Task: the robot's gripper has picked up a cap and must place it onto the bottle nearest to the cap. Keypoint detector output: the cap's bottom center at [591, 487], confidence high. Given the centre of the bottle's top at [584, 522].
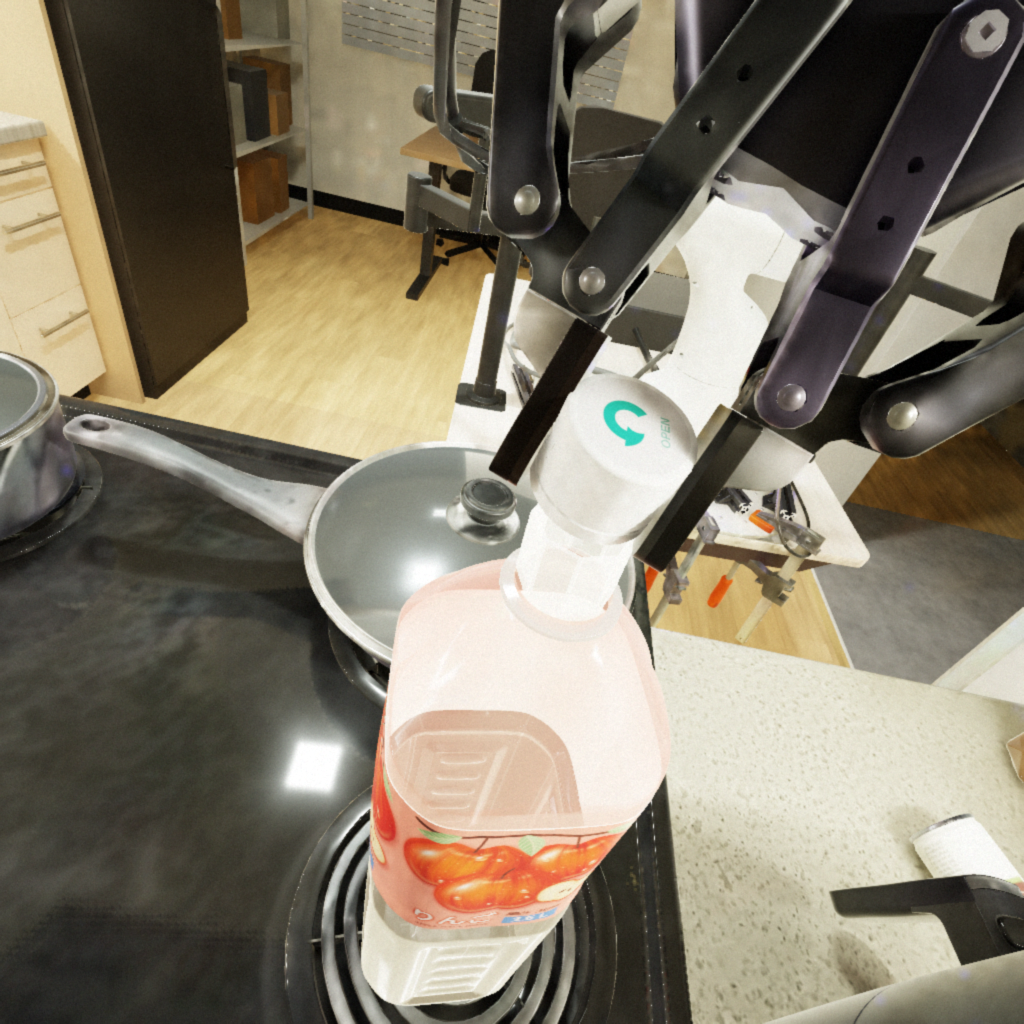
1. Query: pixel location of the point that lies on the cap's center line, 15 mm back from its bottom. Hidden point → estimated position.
[618, 448]

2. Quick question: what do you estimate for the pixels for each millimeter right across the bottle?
4.2

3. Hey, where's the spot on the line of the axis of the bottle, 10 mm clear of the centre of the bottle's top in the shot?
[596, 490]

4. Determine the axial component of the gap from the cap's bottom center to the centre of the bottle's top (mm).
6.5

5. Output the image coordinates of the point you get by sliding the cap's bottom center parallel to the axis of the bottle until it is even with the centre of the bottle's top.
[584, 508]

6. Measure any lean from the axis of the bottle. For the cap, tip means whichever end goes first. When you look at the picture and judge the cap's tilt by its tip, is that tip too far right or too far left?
The tip is too far left.

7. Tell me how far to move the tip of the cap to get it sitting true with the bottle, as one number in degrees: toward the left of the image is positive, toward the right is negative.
-10°

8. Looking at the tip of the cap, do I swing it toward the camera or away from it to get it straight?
Toward

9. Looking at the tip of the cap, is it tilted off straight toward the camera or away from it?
Away

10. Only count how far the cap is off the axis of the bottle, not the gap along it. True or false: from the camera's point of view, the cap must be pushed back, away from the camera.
False

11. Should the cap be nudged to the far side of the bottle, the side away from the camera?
No
